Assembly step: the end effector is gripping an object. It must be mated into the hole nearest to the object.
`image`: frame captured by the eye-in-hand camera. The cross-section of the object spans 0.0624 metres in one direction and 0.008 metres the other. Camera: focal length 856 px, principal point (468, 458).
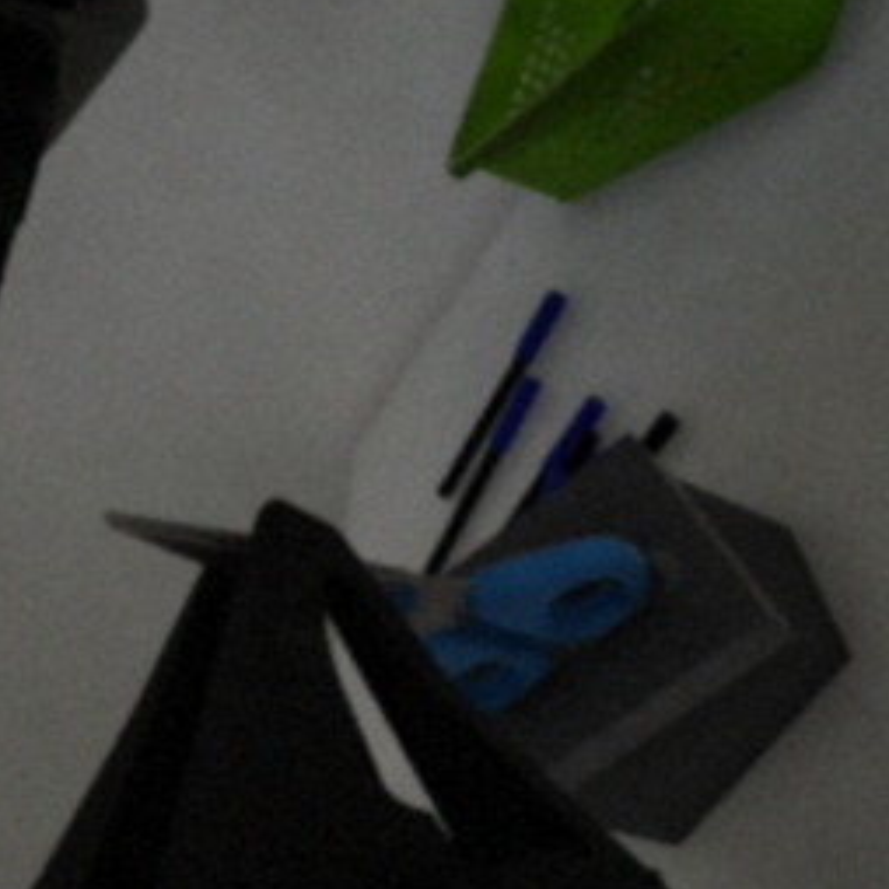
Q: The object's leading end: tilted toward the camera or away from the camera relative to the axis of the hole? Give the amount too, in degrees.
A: toward, 5 deg
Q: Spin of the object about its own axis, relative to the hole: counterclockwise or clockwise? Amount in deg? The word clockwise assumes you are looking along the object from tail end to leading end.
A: 0 deg
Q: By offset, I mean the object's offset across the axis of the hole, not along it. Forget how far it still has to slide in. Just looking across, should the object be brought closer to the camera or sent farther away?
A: farther away
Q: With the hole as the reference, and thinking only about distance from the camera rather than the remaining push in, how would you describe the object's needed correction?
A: Further from the camera
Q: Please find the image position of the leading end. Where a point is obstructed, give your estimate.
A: (566, 643)
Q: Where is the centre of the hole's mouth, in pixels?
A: (558, 643)
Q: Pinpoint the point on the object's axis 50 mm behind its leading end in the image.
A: (458, 613)
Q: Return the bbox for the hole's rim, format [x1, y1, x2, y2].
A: [461, 560, 663, 722]
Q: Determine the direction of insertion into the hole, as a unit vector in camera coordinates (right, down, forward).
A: [0.46, 0.28, 0.84]
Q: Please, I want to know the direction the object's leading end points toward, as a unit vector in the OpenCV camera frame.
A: [0.53, 0.29, 0.80]
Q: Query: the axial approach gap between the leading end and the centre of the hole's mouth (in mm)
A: 3.9 mm
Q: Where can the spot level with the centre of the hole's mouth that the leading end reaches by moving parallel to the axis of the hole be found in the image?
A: (571, 645)
